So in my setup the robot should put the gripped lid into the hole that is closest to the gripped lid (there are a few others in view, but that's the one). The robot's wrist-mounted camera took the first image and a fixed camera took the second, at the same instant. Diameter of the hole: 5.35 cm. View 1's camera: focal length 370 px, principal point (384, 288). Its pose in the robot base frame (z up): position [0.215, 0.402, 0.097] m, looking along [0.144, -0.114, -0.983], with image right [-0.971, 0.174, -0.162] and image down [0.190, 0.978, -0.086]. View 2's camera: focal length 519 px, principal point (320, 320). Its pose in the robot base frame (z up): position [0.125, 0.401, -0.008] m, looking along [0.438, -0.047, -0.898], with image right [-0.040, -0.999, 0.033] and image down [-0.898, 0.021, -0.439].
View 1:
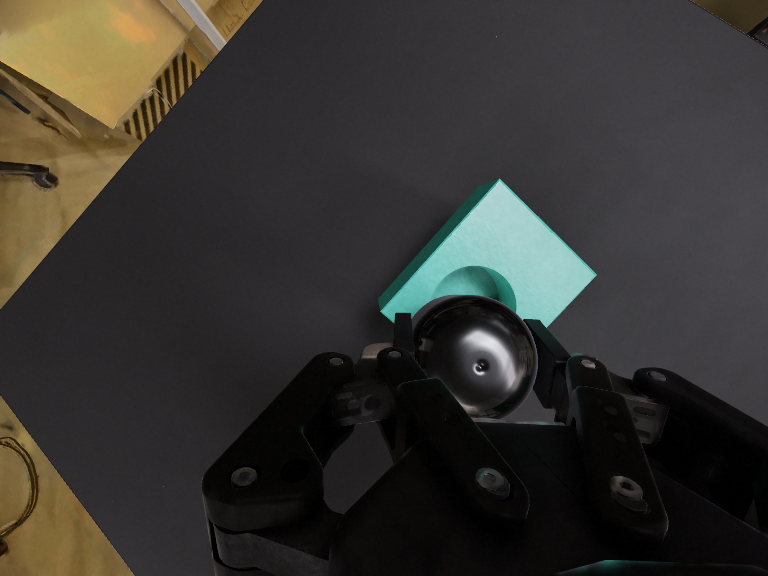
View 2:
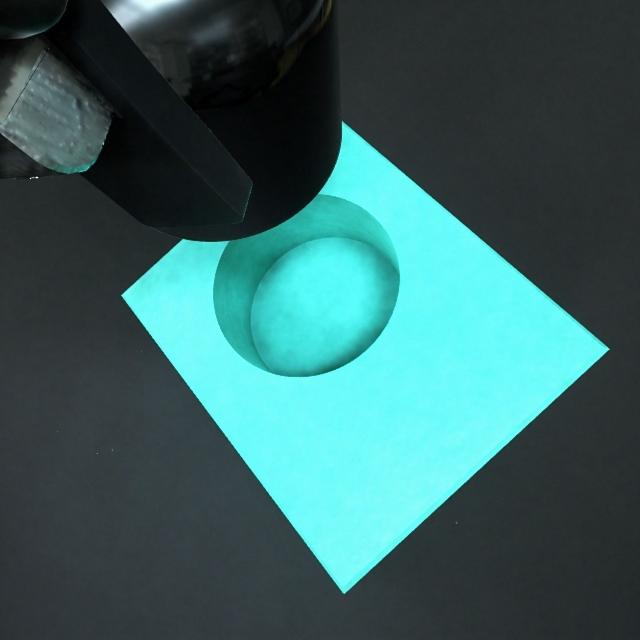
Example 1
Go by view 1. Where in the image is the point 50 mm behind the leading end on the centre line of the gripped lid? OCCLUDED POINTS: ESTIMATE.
(479, 365)
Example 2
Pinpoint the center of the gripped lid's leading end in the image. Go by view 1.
(456, 347)
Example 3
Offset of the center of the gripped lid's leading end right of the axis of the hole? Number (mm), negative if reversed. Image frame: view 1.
-19.7
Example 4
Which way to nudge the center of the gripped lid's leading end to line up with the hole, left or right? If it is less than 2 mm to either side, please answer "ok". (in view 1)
right
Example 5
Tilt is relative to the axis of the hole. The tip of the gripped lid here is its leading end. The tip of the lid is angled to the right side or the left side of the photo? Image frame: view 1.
It is angled to the right side.
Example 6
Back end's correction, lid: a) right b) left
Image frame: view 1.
a
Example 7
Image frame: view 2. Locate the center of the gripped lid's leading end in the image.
(222, 134)
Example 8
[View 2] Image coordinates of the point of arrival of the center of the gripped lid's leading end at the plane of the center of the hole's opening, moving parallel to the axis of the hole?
(277, 215)
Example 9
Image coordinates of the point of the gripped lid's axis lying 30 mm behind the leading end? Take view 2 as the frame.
(181, 15)
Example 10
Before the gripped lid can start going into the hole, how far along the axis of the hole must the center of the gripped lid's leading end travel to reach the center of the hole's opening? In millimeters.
39.5 mm
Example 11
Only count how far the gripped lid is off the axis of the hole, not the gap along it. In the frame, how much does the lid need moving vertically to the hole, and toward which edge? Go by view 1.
10.5 mm, toward the top edge
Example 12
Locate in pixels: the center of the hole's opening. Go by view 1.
(473, 309)
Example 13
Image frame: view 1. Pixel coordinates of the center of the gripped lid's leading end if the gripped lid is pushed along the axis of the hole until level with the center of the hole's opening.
(440, 327)
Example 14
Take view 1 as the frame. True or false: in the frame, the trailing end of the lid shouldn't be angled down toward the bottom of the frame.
False
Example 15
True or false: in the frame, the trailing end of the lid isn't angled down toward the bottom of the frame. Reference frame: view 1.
True
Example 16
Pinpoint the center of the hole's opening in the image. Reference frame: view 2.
(302, 281)
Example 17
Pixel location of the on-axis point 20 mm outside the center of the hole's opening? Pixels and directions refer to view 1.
(483, 317)
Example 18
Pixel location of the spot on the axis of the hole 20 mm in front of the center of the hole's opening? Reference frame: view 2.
(280, 253)
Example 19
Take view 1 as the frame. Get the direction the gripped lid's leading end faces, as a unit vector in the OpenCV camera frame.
[0.03, 0.03, 1.00]
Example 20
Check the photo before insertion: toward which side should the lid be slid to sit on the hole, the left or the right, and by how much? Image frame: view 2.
The right, 7.8 mm
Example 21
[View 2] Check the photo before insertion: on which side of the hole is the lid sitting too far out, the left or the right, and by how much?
The left, 7.8 mm
